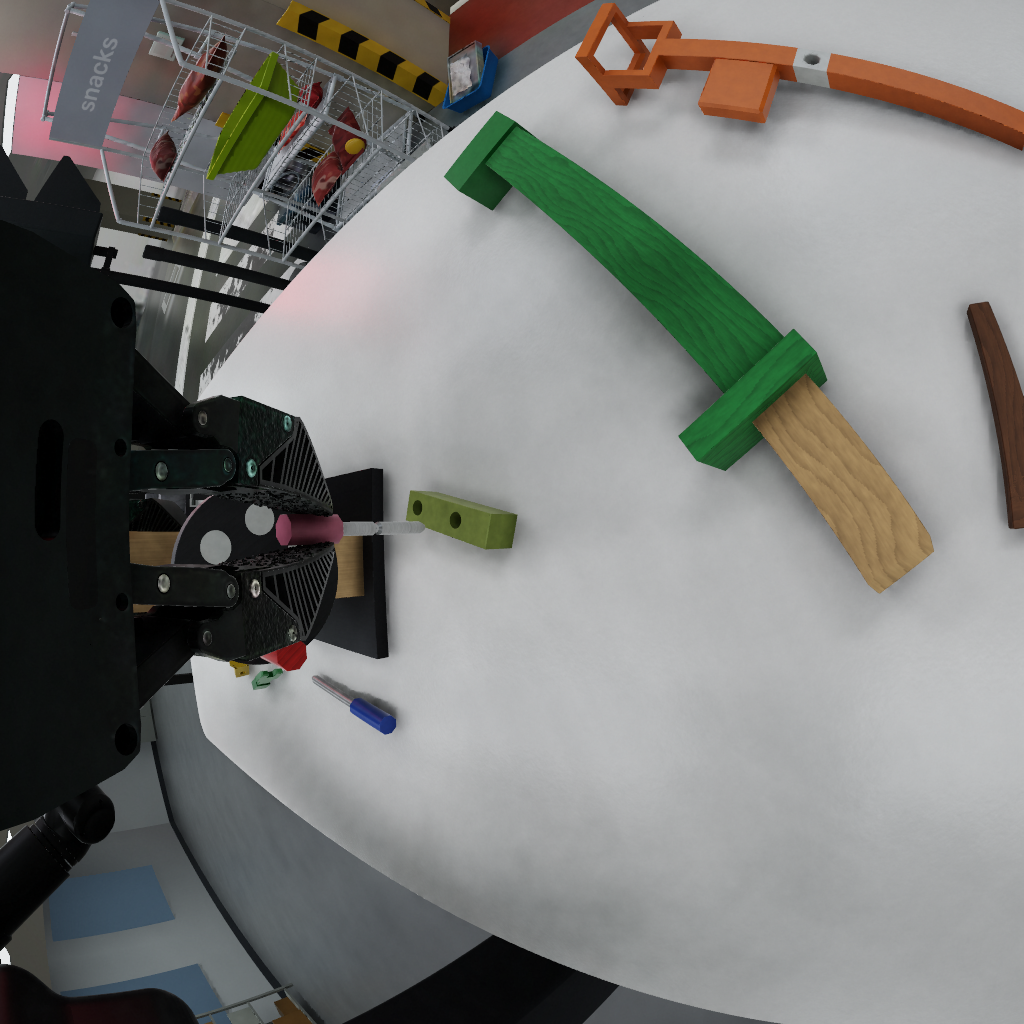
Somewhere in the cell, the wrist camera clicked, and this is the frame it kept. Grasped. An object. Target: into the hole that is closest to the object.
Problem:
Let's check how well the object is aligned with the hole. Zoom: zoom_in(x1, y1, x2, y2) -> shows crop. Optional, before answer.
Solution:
zoom_in(350, 470, 470, 590)
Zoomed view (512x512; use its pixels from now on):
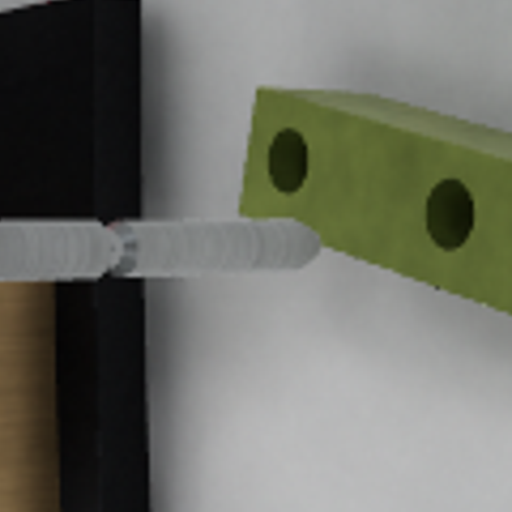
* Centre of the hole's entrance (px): [449, 214]
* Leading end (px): [312, 245]
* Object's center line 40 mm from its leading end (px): [52, 250]
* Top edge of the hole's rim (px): [449, 178]
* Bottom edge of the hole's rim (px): [449, 250]
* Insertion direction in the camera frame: [0.65, 0.02, 0.76]
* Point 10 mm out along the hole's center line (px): [388, 213]
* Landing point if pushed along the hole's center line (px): [440, 245]

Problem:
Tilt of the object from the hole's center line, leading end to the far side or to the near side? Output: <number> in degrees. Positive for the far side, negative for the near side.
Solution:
+9

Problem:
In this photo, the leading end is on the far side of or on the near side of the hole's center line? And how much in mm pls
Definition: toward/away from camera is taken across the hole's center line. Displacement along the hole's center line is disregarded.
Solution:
Far side, 1.6 mm

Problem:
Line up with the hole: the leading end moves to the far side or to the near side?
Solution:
Near side
